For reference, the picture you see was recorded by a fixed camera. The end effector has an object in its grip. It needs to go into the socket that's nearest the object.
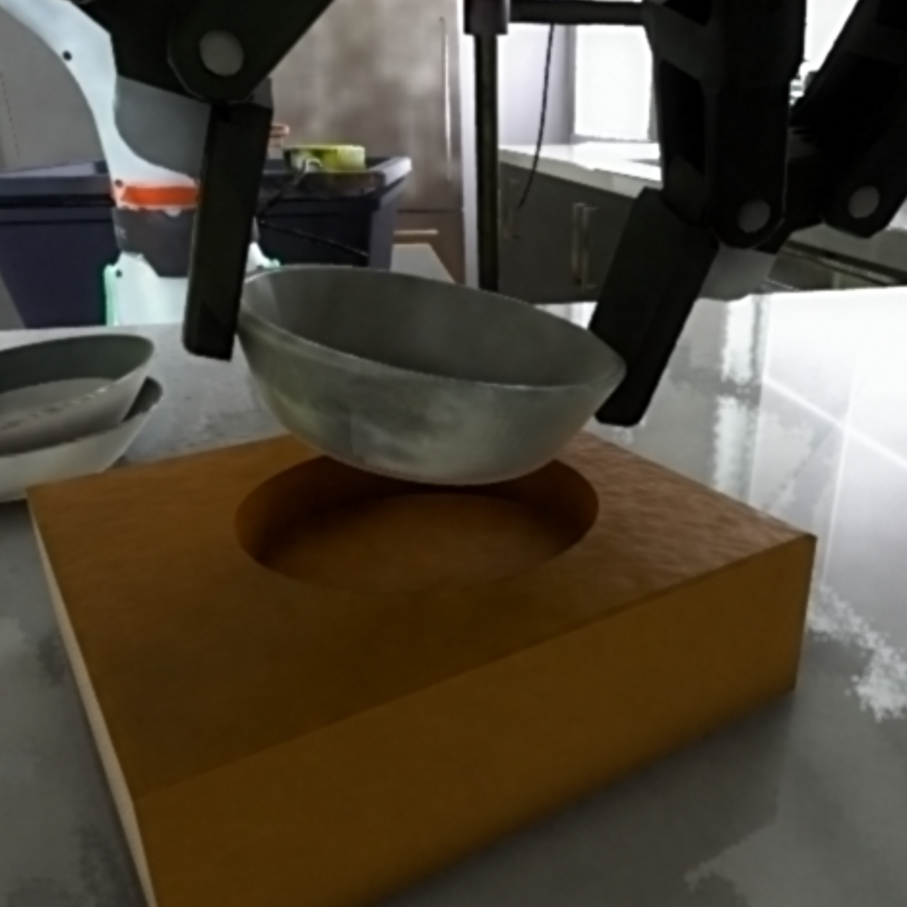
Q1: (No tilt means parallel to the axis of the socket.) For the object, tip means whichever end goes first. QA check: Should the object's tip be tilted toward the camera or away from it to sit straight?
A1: The tip should be tilted 2.1° toward the camera.
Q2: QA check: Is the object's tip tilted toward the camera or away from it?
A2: The tip is tilted 2.1° away from the camera.
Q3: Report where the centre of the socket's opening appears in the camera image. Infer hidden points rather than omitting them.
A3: (420, 501)
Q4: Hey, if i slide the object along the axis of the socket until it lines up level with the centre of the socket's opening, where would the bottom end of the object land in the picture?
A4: (415, 502)
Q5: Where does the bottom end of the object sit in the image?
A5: (411, 436)
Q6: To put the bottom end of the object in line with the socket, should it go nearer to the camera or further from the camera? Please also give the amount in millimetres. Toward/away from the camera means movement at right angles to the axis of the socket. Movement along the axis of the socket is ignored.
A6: further, 0.4 mm
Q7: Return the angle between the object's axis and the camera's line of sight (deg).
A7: 68.5°
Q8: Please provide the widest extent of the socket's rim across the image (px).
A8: 366 px
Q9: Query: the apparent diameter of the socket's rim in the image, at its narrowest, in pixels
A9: 151 px
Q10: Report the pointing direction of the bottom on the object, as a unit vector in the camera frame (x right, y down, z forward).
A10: [-0.22, 0.89, 0.39]
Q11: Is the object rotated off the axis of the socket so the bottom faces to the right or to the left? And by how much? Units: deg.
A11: left, 12.9°
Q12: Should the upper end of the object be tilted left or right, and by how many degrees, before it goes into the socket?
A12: Left, 12.9 degrees
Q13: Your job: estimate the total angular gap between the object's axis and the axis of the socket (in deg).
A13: 13.1°
